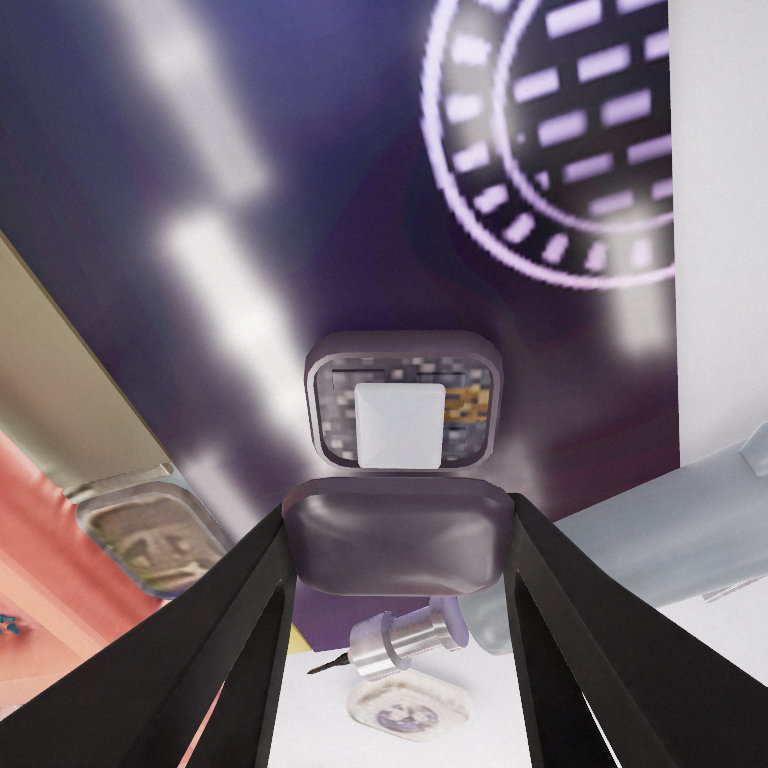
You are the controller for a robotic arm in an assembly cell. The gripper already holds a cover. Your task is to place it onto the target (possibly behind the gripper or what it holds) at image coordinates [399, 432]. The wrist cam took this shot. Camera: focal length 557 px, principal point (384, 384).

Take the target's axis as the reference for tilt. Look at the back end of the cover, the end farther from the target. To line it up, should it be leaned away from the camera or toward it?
Toward it

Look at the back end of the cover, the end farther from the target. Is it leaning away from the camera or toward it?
Away

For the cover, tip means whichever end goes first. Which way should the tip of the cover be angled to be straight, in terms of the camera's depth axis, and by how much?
Away from the camera, 4.7°

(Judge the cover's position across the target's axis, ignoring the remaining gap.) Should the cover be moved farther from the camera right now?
No
